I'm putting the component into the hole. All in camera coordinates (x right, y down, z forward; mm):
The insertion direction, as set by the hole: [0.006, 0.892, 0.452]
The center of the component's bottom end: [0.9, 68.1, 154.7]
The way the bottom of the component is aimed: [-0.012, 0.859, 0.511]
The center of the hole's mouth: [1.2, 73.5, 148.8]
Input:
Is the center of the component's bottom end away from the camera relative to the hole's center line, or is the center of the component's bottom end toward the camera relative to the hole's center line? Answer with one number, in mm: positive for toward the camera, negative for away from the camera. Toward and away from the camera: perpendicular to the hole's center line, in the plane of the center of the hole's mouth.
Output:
-7.6
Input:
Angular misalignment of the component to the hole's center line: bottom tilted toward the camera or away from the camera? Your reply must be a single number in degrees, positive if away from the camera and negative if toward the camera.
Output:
3.9
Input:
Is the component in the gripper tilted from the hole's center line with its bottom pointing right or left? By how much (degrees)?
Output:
left, 1.0°
